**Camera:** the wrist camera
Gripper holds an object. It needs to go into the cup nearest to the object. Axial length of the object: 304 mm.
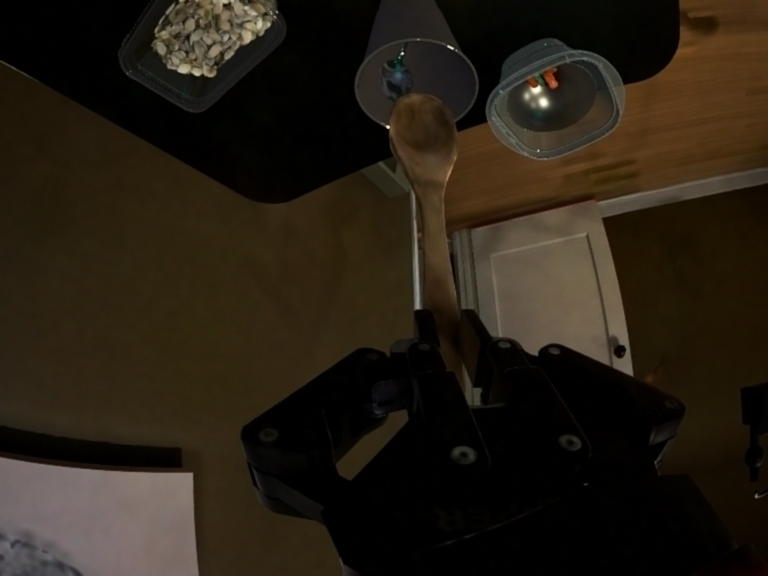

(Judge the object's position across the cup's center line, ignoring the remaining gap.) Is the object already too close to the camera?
Yes
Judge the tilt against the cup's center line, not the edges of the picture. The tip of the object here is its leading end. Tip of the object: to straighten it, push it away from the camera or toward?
Toward
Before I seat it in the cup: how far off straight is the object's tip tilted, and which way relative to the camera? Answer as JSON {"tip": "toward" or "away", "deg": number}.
{"tip": "away", "deg": 2}
